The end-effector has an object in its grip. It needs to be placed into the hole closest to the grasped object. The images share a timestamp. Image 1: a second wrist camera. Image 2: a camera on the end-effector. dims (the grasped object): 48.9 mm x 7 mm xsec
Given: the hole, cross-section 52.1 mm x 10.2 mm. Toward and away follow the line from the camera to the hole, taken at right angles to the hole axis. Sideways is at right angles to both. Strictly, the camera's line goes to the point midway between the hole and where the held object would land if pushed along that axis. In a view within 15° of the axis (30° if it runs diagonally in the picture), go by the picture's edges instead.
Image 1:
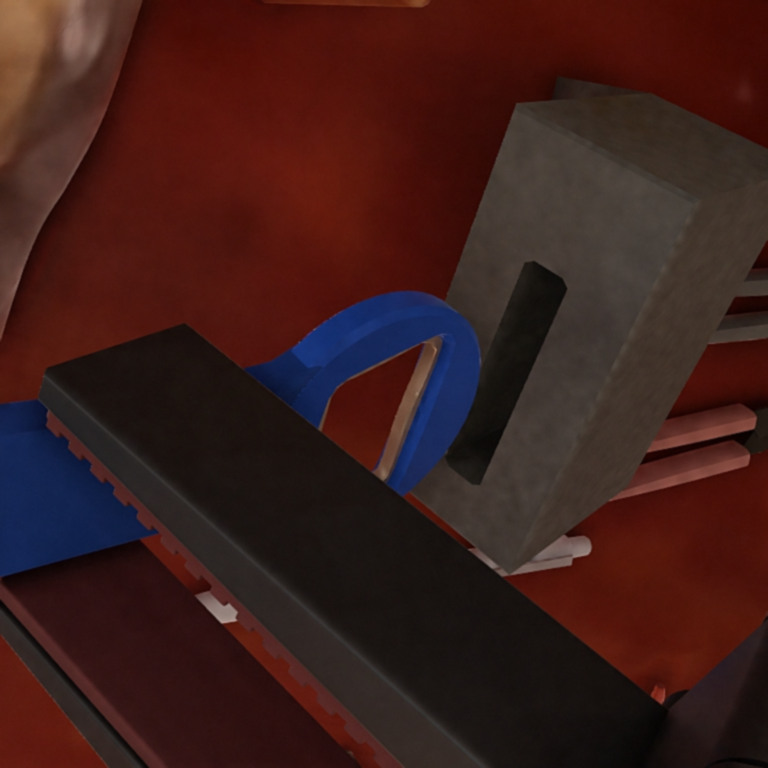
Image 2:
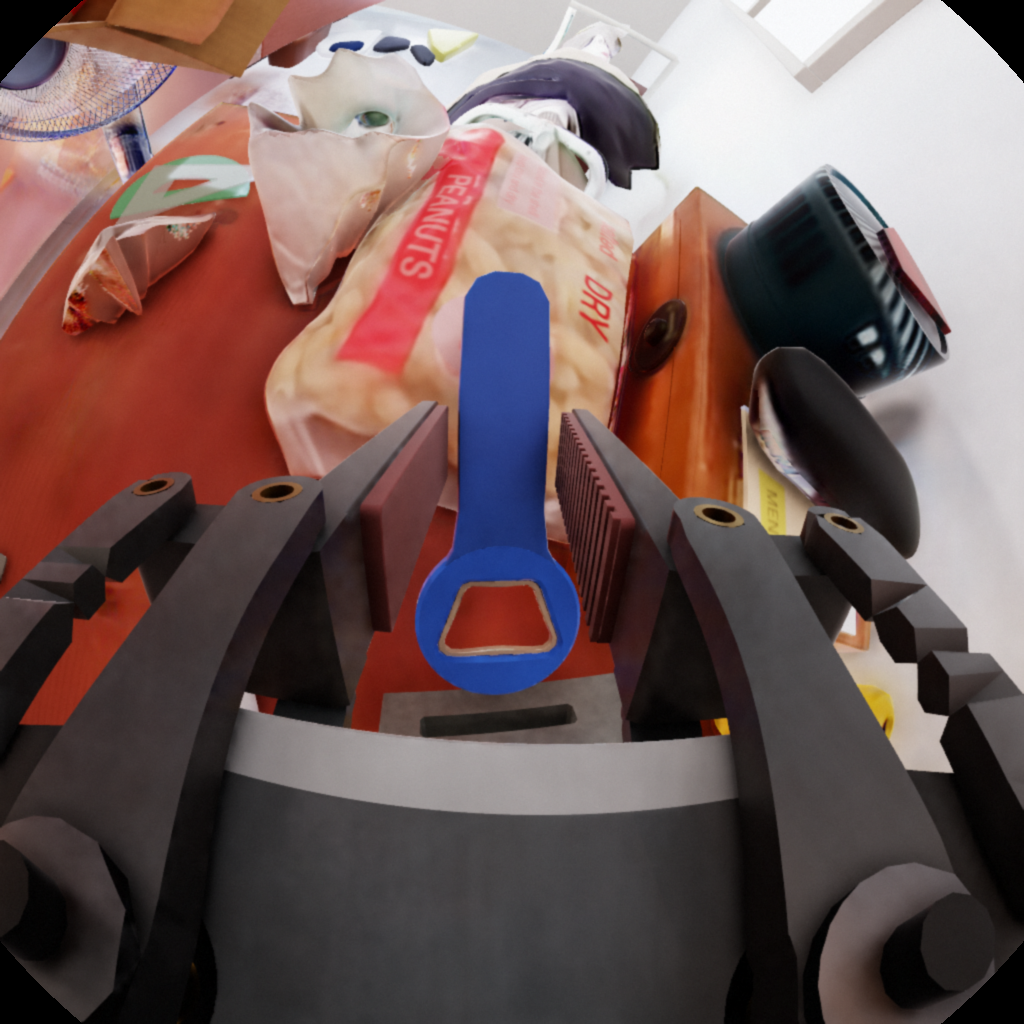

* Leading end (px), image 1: (461, 400)
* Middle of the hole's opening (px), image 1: (501, 380)
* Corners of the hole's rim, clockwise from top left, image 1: (527, 256), (570, 283), (478, 489), (443, 461)
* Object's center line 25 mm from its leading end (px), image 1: (363, 420)
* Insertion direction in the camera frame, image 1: [0.65, -0.26, 0.71]
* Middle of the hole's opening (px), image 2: (498, 721)
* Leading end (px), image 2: (497, 691)
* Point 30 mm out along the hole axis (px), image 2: (496, 649)
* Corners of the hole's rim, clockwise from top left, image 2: (420, 716), (571, 703), (578, 722), (419, 737)
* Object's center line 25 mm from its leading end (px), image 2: (498, 618)
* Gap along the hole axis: 13.8 mm
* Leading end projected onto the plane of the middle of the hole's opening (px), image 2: (498, 722)
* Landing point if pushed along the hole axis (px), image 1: (501, 381)
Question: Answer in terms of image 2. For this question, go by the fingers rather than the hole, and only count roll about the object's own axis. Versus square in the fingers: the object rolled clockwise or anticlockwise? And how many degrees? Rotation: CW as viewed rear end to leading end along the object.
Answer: 8° anticlockwise
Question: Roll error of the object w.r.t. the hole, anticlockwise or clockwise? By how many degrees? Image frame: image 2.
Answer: 1° anticlockwise
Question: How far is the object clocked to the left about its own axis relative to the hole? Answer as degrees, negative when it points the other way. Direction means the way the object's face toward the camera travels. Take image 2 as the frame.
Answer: -1
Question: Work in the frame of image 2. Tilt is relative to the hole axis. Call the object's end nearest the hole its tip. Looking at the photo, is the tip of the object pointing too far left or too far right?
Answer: It's pointing too far left.
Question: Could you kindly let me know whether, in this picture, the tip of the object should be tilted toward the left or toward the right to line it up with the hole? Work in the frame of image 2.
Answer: The tip should be tilted toward the right.
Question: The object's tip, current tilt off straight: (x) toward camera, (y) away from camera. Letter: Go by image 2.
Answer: x
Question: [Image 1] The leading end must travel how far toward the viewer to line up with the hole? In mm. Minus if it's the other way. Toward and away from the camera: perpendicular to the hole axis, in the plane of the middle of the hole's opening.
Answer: 0.0
